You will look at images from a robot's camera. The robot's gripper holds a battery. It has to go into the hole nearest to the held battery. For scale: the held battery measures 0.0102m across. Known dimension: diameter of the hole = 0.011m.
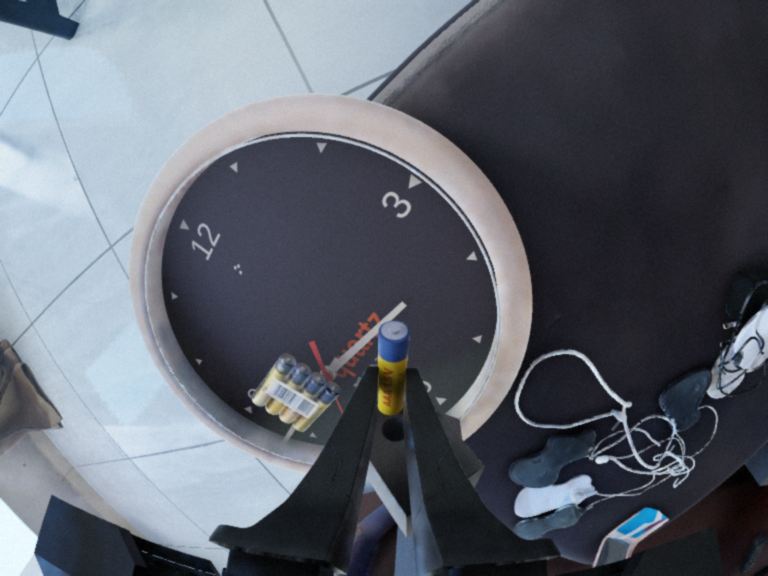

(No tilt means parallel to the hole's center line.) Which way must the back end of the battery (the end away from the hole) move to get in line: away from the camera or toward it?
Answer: Toward it
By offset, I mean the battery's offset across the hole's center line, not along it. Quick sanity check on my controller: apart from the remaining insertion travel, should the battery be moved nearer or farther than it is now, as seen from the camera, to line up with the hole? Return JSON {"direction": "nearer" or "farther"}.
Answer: {"direction": "nearer"}
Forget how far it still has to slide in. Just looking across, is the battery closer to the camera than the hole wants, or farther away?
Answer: farther away
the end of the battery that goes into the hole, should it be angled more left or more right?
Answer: right
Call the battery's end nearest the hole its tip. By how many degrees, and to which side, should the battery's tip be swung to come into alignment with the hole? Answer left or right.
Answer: 4 degrees, right
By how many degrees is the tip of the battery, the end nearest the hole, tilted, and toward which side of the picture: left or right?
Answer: 4° to the left
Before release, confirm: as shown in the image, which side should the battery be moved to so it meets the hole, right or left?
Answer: Right
